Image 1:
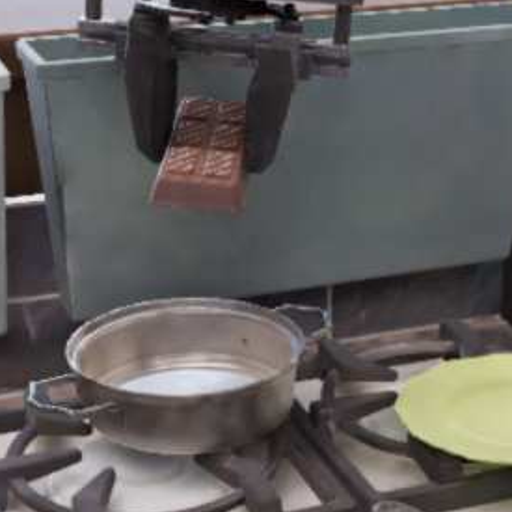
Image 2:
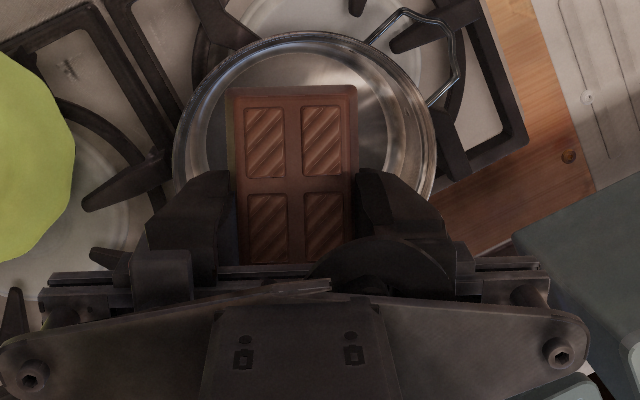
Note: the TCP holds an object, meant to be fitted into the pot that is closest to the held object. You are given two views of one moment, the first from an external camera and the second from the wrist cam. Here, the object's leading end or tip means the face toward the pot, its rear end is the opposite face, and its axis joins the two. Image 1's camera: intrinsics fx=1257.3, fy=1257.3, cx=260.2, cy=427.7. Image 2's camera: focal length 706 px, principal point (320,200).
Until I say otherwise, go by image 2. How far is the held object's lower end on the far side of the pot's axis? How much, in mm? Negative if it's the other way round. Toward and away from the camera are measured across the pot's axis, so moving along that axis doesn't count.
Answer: -13.6

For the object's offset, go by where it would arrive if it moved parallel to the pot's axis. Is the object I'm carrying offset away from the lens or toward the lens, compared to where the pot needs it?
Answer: It's offset toward the lens.

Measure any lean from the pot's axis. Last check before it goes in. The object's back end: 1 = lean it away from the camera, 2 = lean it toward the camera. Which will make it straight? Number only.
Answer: 1

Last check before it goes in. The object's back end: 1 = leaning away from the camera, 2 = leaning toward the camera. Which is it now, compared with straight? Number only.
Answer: 2

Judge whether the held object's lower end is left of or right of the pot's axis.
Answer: Left
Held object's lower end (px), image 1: (207,164)
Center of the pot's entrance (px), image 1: (185,343)
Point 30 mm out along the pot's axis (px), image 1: (182,274)
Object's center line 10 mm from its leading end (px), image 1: (208,140)
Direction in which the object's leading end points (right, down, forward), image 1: [-0.06, 0.75, 0.65]
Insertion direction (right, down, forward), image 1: [0.01, 0.88, 0.47]
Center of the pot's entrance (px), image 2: (308,166)
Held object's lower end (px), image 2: (295,219)
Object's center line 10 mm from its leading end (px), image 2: (295,226)
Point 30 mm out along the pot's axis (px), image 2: (319,193)
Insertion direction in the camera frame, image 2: [-0.14, -0.33, 0.93]
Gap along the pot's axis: 78.4 mm
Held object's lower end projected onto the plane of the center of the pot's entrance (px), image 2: (272,141)
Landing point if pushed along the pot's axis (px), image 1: (213,354)
